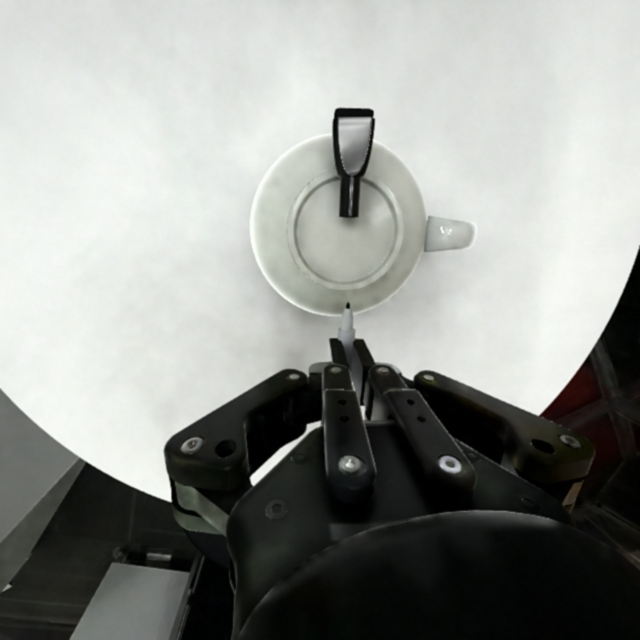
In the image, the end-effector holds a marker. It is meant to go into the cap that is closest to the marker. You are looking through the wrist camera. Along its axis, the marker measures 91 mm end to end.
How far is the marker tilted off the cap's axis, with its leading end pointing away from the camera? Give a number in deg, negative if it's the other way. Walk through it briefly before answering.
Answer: Leading end at (348, 301)
20 mm back along its center line: (346, 335)
If it were straight, that would be at (346, 335)
The difference has a component of 0.8 px nearer to the camera
At about 0.6 px/mm, that's 0.8 / 0.6 = 1.3 mm
Its rear end leans asin(1.3 / 20) = 4° that way, so its leading end points further from the camera
=> 4
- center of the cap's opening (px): (348, 217)
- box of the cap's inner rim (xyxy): [341, 217, 356, 217]
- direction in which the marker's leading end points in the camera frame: [0.03, -0.97, -0.23]
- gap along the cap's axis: 44.2 mm
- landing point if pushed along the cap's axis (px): (352, 217)
